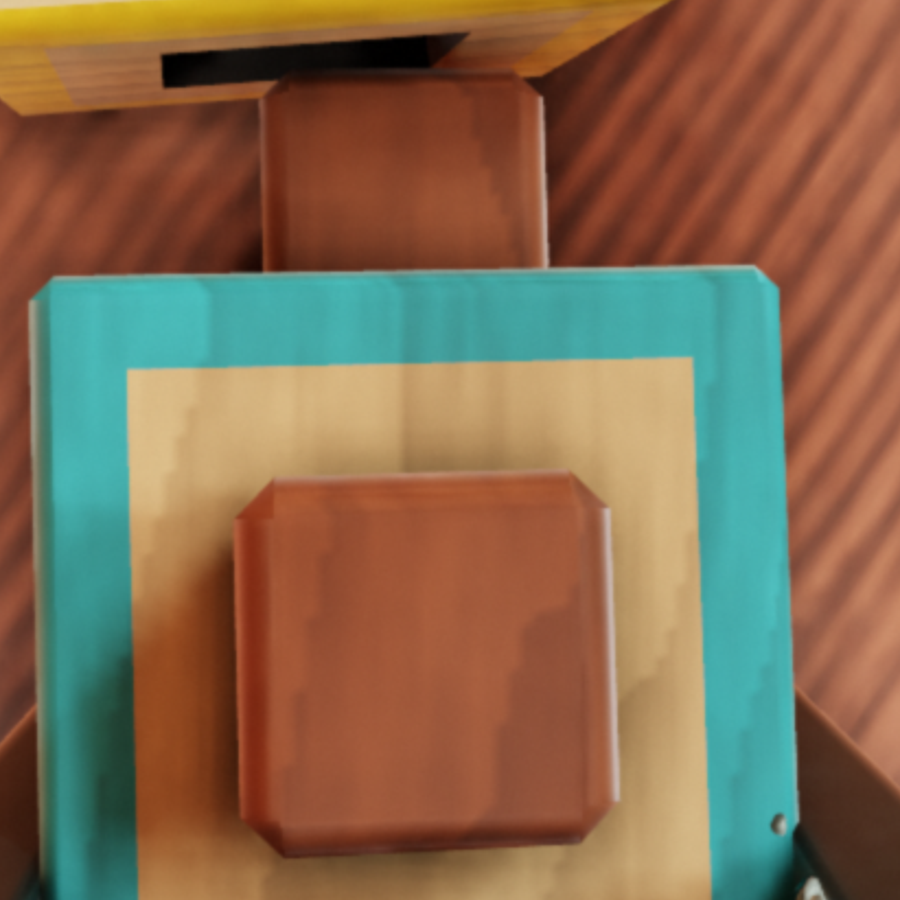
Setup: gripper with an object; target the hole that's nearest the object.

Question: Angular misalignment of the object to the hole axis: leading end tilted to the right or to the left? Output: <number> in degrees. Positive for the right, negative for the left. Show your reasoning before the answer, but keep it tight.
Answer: Leading end at (400, 96)
30 mm back along its center line: (417, 690)
If it were straight, that would be at (461, 672)
The difference has a component of 46.9 px to the left
At about 19.52 px/mm, that's 46.9 / 19.52 = 2.4 mm
Its back end leans asin(2.4 / 30) = 5° that way, so its leading end points to the right
Final answer: 5

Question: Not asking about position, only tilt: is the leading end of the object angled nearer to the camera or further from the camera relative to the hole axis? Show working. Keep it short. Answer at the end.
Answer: If it were straight, the object would be seen about 85° from end-on
It's seen about 76° from end-on
Its back end leans 85 - 76 = 9° nearer to the camera, so its leading end points further from the camera
Final answer: Further

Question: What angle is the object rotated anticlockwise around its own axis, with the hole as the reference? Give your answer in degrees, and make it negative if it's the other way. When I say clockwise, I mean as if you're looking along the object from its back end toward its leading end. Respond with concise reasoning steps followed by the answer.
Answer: Across its leading end, its midline runs from (265, 97) to (533, 95)
Matched to the hole, that would run from (265, 93) to (531, 99)
So it's rolled about 6° anticlockwise
Final answer: 6

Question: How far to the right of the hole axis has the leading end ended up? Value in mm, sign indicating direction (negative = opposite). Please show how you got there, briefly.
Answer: Leading end at (400, 96), hole at (308, 63)
Gap along the axis ≈ 1.7 mm
Pushed straight in, it lands at (396, 62)
Its miss has a component of 88.4 px to the right
Scale that way ≈ 20.21 px/mm
Offset = 88.4 / 20.21 = 4.4 mm
Final answer: 4.4

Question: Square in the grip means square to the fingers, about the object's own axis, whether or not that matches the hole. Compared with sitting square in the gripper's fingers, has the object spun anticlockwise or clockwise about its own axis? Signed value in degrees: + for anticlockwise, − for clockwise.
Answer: -1
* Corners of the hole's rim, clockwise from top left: (159, 54), (474, 32), (430, 69), (161, 90)
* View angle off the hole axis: 83°
